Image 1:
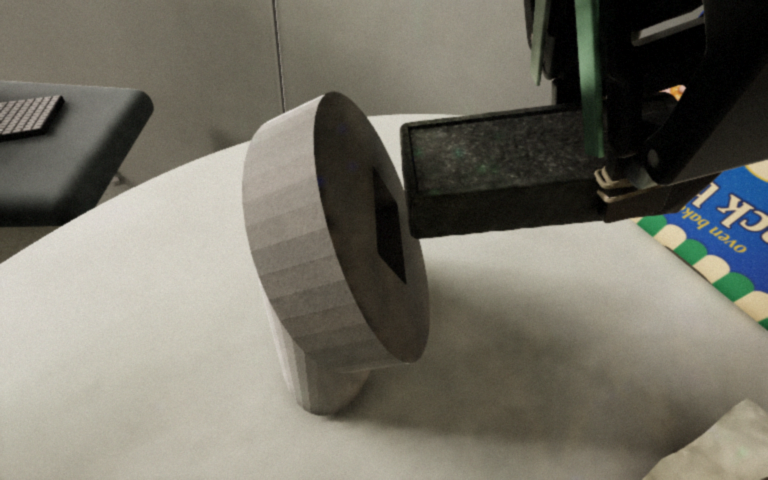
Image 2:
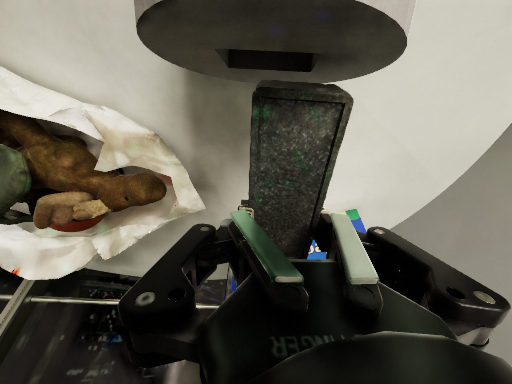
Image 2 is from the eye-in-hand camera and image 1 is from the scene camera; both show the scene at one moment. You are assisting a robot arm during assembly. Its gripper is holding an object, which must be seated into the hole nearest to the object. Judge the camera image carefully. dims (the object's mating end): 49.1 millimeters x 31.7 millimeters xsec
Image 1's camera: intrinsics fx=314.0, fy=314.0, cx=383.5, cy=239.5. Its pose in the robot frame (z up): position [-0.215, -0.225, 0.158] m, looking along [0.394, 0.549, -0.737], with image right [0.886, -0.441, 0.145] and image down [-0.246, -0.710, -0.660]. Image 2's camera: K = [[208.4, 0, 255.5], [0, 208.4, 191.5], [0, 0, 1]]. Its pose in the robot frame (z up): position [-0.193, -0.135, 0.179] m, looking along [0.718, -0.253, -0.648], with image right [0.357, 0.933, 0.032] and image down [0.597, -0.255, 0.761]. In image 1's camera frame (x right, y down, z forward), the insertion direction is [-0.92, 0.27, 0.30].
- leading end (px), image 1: (403, 181)
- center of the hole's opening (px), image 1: (389, 224)
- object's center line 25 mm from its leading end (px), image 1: (455, 176)
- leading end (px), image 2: (301, 84)
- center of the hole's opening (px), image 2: (268, 61)
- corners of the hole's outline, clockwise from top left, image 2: (213, 48), (323, 53), (310, 72), (228, 68)
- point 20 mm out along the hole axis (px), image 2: (265, 102)
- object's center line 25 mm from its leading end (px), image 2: (293, 131)
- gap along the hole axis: 11 mm
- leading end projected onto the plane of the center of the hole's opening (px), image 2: (304, 60)
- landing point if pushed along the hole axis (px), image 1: (382, 189)
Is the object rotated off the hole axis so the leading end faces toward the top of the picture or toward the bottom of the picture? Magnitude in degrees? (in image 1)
12.1° up
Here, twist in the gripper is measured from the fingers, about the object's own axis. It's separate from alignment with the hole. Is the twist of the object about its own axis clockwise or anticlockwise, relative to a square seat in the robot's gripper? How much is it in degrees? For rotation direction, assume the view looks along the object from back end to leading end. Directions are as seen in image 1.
8.0° anticlockwise
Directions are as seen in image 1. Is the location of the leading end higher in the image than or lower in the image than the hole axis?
higher
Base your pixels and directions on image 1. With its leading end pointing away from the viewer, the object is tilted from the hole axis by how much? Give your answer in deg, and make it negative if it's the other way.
-13.0
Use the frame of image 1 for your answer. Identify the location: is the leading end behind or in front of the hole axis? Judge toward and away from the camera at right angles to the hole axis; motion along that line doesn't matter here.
behind
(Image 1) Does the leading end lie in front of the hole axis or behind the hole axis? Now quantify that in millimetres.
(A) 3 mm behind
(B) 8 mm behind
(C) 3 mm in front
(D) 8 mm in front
B
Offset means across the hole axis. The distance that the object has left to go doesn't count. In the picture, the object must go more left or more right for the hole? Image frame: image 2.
More left
